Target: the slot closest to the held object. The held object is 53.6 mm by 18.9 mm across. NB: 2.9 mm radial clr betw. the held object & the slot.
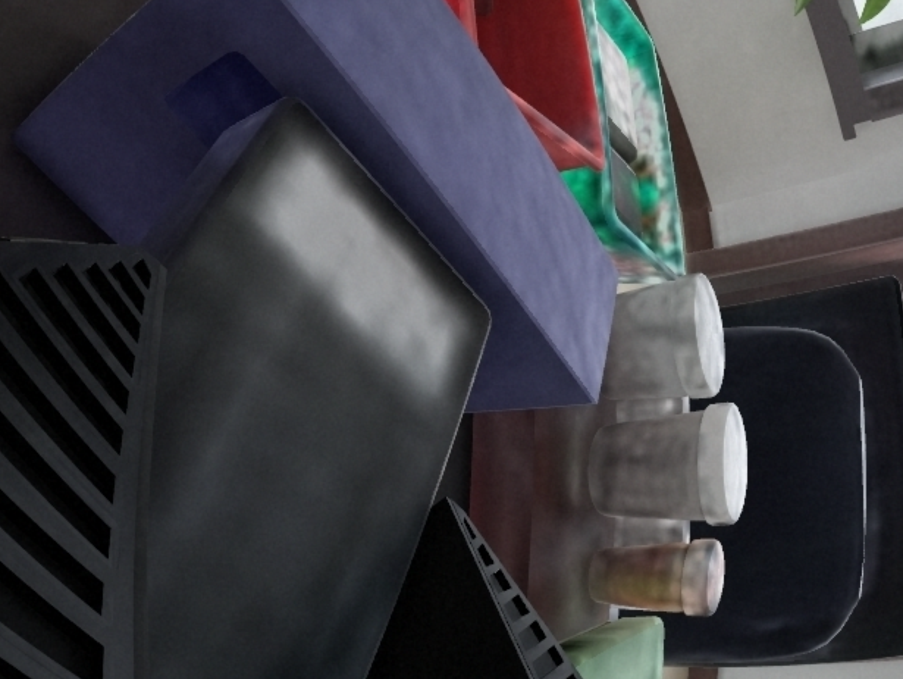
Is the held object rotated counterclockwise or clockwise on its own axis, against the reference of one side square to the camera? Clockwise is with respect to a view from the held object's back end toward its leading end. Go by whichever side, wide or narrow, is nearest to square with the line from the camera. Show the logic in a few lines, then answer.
Across its leading end, its midline runs from (266, 104) to (453, 319)
Square to the camera, that would run from (228, 153) to (509, 291)
So it's rolled about 34° clockwise
Answer: Clockwise
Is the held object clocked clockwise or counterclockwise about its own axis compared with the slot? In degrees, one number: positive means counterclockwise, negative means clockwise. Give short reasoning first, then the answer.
Across its leading end, its midline runs from (266, 104) to (453, 319)
Matched to the slot, that would run from (267, 103) to (451, 320)
So it's rolled about 1° counterclockwise
Answer: +1
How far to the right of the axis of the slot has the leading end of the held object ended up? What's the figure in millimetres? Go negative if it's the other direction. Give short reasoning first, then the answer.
Leading end at (369, 222), slot at (317, 199)
Gap along the axis ≈ 1.8 mm
Pushed straight in, it lands at (372, 214)
Its miss has a component of 56.0 px right
Scale that way ≈ 5.92 px/mm
Offset = 56.0 / 5.92 = 9.5 mm
Answer: +9.5
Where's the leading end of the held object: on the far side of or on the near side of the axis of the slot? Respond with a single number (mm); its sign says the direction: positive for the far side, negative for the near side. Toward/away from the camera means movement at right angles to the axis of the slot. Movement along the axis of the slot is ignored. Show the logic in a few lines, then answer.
Leading end at (369, 222), slot at (317, 199)
Gap along the axis ≈ 1.8 mm
Pushed straight in, it lands at (372, 214)
Its miss has a component of 12.7 px to the near side
Scale that way ≈ 3.69 px/mm
Offset = 12.7 / 3.69 = 3.4 mm
Answer: -3.4
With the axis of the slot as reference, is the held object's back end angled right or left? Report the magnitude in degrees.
0°
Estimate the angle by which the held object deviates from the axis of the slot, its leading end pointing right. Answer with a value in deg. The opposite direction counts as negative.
0
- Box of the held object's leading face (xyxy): [235, 95, 485, 323]
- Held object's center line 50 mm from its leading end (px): (234, 494)
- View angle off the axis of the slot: 52°
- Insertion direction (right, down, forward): [0.36, -0.72, 0.59]
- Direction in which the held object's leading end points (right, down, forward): [0.36, -0.71, 0.60]
